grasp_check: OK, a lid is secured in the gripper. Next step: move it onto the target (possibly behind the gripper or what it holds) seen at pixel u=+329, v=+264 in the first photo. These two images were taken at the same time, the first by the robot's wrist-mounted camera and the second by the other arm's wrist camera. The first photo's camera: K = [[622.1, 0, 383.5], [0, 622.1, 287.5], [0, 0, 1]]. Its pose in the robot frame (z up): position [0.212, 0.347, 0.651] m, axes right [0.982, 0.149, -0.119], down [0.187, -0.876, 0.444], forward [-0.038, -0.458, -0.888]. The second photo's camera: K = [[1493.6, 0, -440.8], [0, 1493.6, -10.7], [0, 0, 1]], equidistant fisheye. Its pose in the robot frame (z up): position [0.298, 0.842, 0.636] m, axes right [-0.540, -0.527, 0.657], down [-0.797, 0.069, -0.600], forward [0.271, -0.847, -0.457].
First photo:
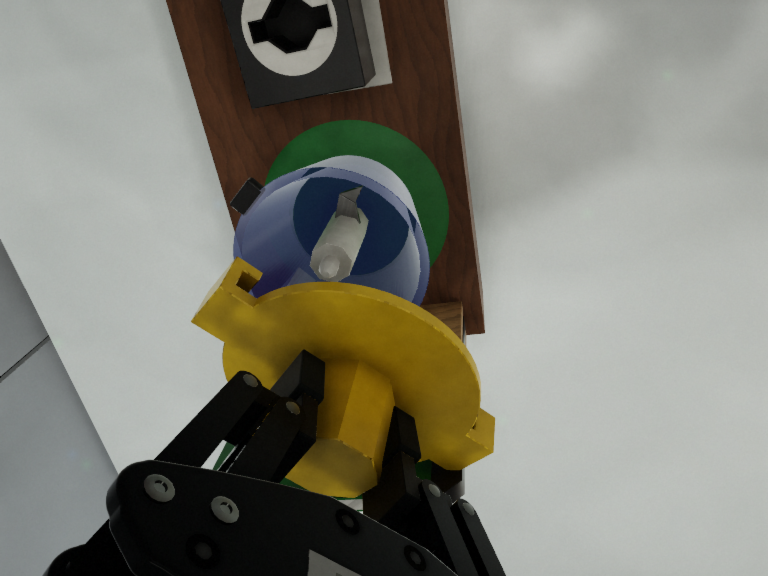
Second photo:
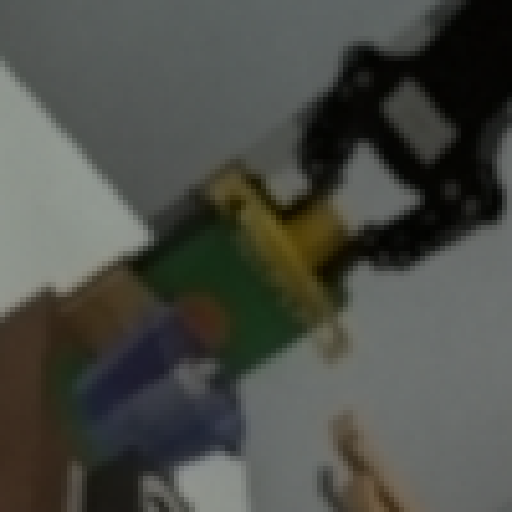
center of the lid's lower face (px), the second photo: x=269, y=276
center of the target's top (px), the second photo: x=201, y=373
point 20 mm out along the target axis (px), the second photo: x=242, y=347
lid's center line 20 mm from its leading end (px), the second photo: x=309, y=247
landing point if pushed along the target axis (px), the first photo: x=378, y=286
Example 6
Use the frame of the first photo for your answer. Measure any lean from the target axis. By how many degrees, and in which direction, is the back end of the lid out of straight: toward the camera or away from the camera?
14.6°, away from the camera
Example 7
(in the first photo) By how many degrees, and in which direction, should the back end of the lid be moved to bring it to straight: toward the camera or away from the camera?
14.6°, toward the camera
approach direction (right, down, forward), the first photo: [0.12, -0.44, 0.89]
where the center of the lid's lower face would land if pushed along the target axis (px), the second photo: x=180, y=335
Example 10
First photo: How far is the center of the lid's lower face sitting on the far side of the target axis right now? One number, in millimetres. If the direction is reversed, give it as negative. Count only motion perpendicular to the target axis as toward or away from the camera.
1.2
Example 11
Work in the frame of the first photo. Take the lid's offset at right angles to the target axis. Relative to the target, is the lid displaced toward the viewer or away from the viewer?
Away from the viewer
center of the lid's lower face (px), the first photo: x=357, y=356
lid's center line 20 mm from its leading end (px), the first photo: x=341, y=413
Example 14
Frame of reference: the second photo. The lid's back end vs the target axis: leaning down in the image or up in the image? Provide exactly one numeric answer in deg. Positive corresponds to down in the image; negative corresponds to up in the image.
-1.3
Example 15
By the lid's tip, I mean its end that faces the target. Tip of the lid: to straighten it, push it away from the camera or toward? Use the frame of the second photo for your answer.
Away
